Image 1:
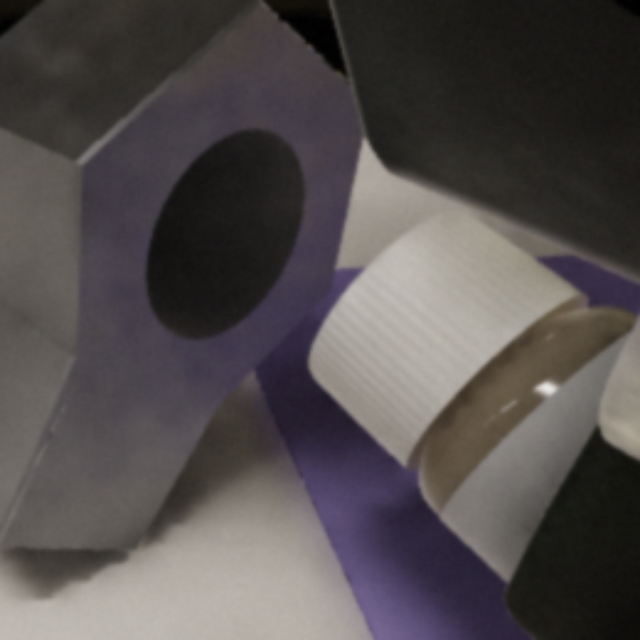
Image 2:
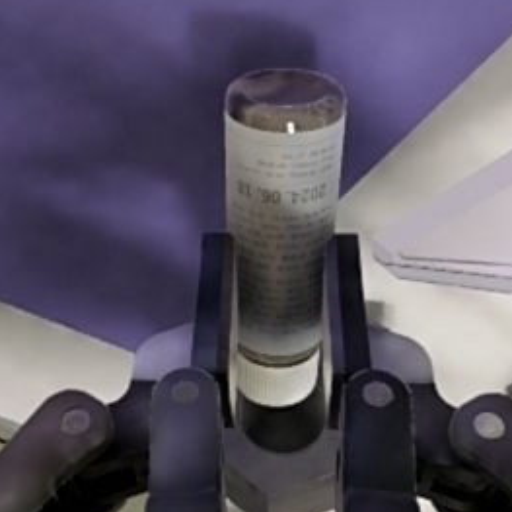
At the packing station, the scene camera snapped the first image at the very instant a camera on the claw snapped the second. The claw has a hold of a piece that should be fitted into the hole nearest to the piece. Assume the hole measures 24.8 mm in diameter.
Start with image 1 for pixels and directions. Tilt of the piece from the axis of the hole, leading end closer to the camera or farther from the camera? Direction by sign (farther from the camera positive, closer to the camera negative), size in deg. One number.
-9

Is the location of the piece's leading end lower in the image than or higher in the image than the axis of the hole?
Higher

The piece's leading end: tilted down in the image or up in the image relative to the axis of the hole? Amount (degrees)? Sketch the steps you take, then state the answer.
Leading end at (385, 297)
10 mm back along its center line: (465, 363)
If it were straight, that would be at (477, 338)
The difference has a component of 27.5 px down in the image
At about 11.2 px/mm, that's 27.5 / 11.2 = 2.5 mm
Its rear end leans asin(2.5 / 10) = 14° that way, so its leading end points up in the image
Final answer: 14 deg up
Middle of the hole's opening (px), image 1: (229, 239)
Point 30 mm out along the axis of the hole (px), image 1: (467, 350)
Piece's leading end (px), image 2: (275, 378)
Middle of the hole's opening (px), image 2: (282, 412)
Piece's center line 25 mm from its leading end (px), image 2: (278, 302)
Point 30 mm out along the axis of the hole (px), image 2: (282, 357)
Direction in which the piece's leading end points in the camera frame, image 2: [0.00, 0.78, 0.63]
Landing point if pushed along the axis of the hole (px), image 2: (276, 413)
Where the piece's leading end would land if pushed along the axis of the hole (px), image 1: (241, 232)

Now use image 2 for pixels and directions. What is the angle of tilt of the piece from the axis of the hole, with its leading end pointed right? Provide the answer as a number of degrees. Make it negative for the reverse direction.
-2

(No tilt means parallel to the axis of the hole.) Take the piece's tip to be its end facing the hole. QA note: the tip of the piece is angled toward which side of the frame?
Left

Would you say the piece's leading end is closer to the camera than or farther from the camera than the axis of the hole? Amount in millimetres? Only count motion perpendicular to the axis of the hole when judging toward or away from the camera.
0.2 mm closer
